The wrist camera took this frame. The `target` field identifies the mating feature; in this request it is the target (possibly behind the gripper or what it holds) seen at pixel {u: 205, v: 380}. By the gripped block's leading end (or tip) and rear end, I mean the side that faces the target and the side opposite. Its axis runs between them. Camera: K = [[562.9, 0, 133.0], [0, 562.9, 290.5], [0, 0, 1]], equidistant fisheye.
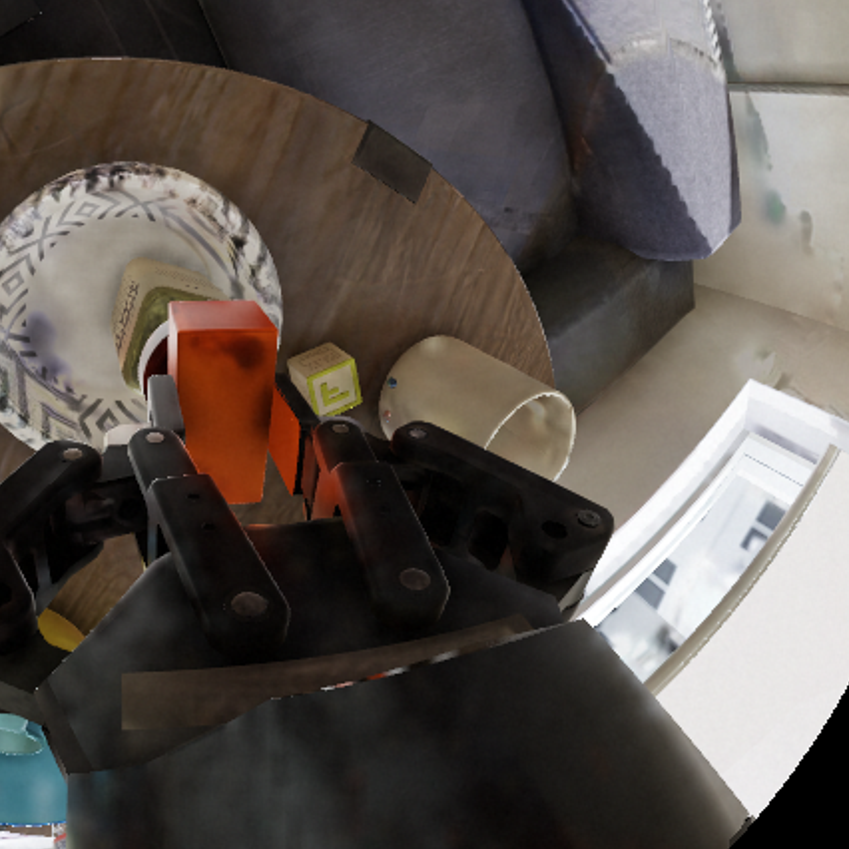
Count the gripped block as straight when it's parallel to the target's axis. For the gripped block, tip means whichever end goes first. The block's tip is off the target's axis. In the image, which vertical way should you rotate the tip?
Down
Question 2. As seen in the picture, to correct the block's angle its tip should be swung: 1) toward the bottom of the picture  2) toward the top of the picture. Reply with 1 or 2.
1
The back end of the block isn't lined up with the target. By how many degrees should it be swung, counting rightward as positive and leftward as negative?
+5°
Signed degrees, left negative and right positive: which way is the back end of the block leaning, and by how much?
-5°
